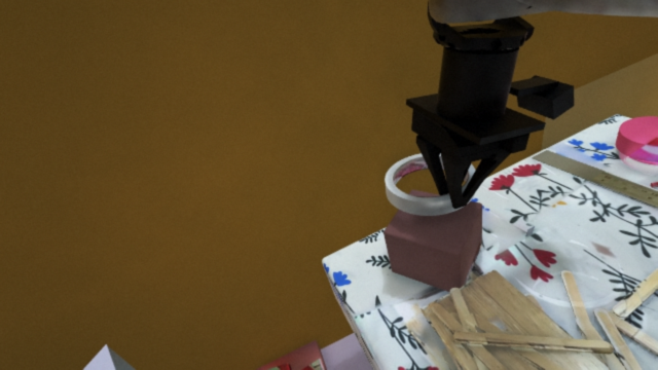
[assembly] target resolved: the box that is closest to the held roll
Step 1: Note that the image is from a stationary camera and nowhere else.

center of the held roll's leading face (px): x=429, y=188
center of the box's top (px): x=432, y=217
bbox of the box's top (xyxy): [382, 188, 482, 253]
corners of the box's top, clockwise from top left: x=411, y=188, x=482, y=202, x=458, y=253, x=382, y=232
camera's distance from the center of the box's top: 40.5 cm
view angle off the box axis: 46.0 degrees
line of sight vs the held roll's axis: 53.4 degrees
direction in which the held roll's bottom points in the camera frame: [0.17, 0.81, 0.57]
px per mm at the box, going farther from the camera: 0.6
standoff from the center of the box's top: 13.2 mm
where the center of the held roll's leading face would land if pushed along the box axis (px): x=430, y=196

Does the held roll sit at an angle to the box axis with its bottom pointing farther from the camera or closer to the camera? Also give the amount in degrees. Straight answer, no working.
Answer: closer, 2.7 degrees

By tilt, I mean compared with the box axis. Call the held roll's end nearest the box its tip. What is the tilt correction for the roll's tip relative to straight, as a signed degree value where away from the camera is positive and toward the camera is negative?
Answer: +2.7°

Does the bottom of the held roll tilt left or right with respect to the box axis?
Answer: left

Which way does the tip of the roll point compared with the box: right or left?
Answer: Left

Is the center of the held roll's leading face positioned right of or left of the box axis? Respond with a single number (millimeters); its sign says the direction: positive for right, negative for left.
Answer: -0.1

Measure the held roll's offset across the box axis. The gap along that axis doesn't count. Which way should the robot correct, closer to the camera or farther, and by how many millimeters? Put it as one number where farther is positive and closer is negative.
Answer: -34.3 mm

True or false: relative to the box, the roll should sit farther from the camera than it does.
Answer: False
